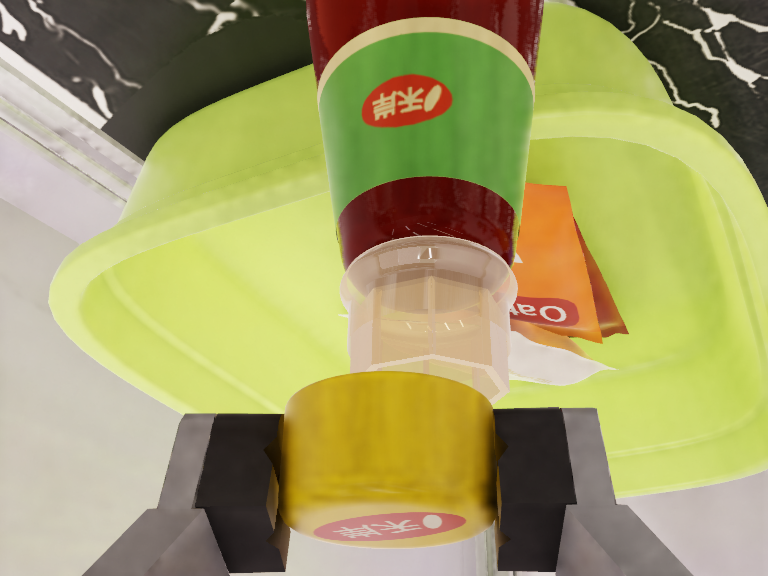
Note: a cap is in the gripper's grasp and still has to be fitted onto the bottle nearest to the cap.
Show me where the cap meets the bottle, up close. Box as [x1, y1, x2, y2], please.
[140, 136, 580, 576]
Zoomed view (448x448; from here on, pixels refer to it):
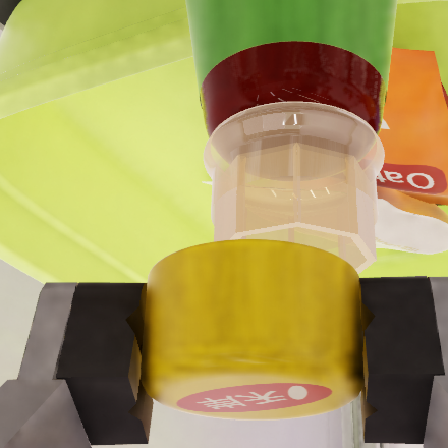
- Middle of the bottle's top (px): (295, 259)
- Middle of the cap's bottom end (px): (253, 282)
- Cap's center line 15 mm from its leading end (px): (252, 384)
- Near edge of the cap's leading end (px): (251, 237)
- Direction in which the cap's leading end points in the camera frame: [0.01, -0.86, 0.50]
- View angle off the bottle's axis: 65°
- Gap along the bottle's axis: 6.9 mm
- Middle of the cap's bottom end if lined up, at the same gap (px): (296, 300)
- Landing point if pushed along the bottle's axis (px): (254, 239)

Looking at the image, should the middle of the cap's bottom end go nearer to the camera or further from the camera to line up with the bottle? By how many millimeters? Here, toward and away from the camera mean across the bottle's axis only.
Further, 7.1 mm

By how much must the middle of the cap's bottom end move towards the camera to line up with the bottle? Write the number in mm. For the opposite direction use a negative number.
-7.1

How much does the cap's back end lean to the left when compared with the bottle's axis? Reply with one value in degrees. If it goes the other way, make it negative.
0

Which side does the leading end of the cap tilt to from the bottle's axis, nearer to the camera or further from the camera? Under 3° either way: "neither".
neither
